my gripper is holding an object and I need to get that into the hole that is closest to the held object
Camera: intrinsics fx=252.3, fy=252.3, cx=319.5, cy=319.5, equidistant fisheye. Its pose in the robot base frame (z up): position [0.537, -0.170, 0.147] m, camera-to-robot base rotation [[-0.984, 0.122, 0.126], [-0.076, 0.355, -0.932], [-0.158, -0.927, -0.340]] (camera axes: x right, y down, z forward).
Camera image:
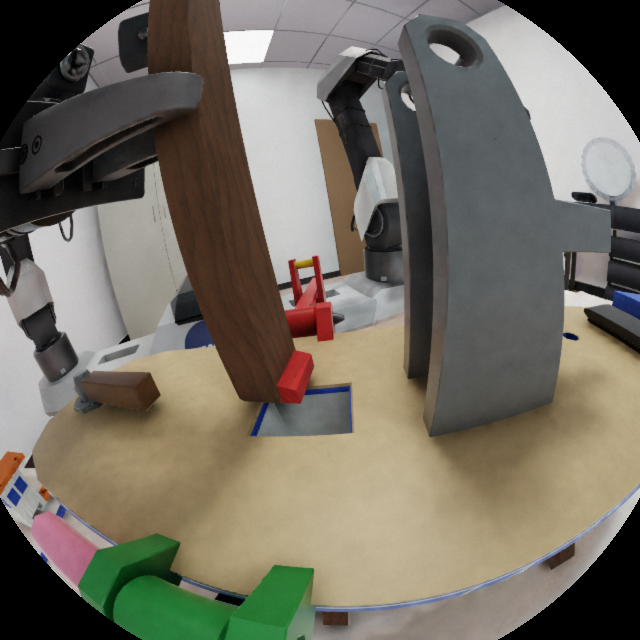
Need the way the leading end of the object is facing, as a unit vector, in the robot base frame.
[-0.03, -0.10, -0.99]
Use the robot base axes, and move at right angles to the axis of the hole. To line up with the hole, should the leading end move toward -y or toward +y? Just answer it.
+y
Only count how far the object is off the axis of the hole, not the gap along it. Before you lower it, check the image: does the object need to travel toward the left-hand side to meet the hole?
No
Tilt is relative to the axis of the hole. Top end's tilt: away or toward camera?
toward
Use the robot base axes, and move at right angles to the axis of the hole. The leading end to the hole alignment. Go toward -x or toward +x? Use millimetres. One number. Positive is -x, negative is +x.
9.5
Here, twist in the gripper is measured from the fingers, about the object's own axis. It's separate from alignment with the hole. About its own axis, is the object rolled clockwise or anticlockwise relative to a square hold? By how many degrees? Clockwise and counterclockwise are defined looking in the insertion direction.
8° clockwise
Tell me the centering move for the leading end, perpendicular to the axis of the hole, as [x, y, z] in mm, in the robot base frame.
[-9.5, 10.9, 0.0]
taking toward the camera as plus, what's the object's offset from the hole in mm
-13.4 mm
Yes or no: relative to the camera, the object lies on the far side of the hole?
Yes
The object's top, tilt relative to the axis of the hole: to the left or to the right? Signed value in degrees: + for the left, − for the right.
3
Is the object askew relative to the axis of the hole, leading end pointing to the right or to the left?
right
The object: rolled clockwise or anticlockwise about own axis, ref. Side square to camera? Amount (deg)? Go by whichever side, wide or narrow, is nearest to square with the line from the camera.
32° clockwise
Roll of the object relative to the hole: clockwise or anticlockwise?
clockwise
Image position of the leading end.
(279, 383)
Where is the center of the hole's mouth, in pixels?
(303, 408)
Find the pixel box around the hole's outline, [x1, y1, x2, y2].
[247, 383, 353, 435]
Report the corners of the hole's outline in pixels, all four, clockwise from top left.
(266, 389), (351, 383), (353, 432), (247, 435)
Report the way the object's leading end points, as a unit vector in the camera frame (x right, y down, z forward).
[0.19, 0.88, 0.43]
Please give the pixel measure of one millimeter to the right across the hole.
3.1
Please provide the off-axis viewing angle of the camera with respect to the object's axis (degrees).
53
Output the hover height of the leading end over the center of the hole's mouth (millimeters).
3.1
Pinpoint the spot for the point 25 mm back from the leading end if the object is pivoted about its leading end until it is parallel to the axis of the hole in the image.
(262, 319)
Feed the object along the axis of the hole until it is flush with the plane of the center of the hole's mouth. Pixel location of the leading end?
(281, 390)
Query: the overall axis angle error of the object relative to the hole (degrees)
6
